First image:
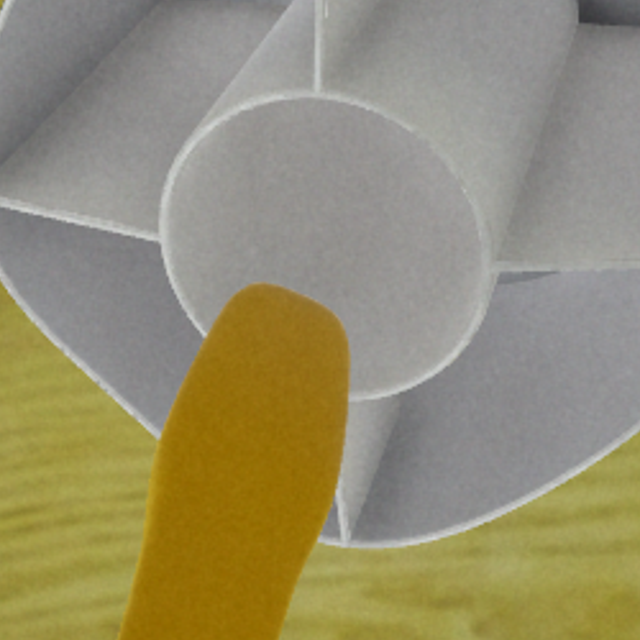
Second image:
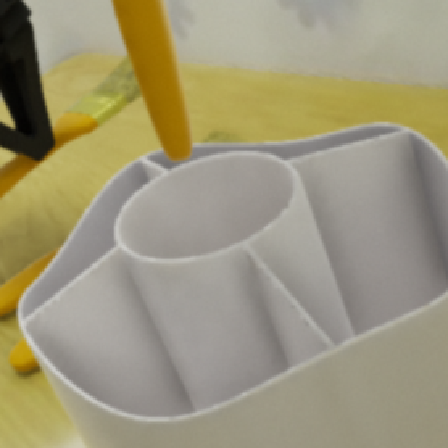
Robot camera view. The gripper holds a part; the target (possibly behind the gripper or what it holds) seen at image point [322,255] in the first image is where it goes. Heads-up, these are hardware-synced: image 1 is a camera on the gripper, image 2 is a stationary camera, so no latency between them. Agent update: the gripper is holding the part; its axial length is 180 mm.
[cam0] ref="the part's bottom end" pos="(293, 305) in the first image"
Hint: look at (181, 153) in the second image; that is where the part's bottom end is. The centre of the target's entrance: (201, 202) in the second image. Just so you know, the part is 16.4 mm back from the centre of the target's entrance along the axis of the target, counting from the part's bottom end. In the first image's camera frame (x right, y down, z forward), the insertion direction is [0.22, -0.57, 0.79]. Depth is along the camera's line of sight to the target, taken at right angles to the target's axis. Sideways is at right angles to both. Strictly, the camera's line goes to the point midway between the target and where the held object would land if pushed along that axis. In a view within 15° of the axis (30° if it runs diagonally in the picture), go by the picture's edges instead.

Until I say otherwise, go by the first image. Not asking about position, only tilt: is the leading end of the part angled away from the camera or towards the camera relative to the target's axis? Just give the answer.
away

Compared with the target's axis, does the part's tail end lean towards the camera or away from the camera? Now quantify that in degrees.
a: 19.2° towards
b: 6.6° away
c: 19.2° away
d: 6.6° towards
d

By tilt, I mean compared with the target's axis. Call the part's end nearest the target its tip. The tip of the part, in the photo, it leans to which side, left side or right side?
left

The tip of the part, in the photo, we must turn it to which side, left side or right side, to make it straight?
right

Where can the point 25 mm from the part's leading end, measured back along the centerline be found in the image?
(270, 386)

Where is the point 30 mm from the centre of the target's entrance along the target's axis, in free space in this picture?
(270, 353)

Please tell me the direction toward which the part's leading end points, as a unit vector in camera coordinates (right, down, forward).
[0.08, -0.53, 0.84]

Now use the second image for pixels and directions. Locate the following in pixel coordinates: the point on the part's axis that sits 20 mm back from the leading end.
(164, 91)

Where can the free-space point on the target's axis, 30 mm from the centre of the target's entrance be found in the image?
(164, 111)

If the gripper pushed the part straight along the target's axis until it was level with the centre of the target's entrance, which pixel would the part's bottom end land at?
(201, 202)

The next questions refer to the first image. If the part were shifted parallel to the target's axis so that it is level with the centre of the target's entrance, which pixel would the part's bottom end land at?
(320, 254)
